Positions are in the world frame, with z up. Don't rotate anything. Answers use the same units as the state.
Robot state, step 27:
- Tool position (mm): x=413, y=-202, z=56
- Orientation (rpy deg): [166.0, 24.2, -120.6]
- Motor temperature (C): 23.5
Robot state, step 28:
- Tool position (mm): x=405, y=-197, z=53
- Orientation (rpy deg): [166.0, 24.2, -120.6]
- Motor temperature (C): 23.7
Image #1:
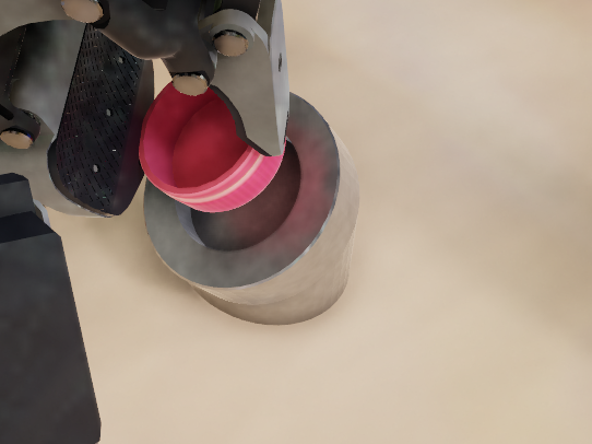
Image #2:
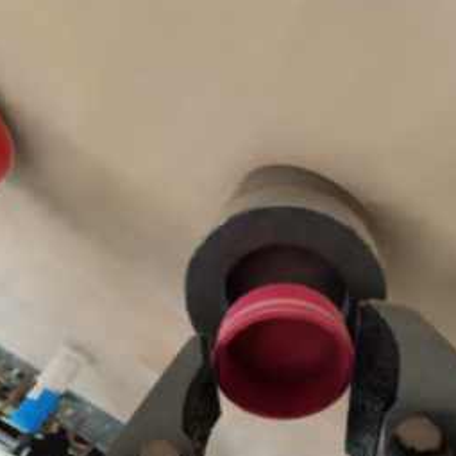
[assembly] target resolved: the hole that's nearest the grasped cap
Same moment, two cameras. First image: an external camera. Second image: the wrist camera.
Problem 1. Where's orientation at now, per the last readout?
[166.0, 24.2, -120.6]

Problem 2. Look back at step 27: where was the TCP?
x=413, y=-202, z=56
